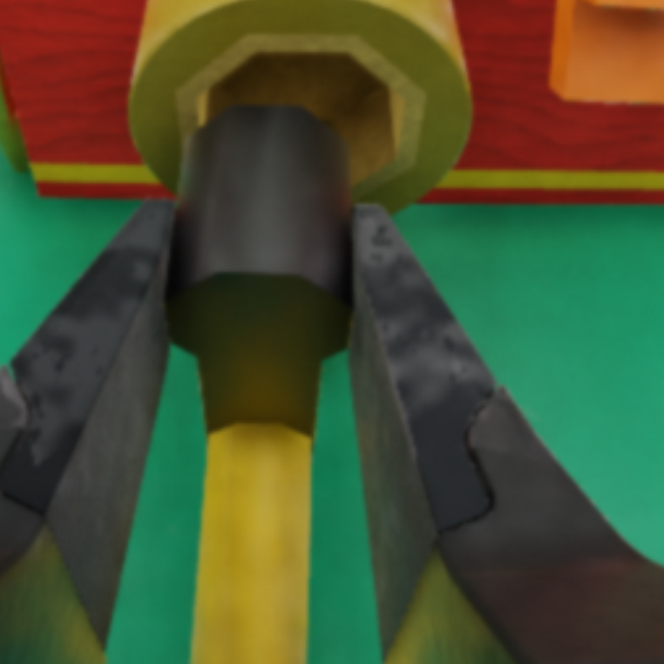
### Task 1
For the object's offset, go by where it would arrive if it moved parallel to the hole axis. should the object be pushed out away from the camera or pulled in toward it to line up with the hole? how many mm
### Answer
pulled in toward the camera, 3.8 mm

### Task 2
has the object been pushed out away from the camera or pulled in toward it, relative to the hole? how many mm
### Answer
pushed out away from the camera, 3.8 mm

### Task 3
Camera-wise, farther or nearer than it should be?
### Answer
Farther

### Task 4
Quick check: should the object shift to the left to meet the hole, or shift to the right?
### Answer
It should shift to the right.
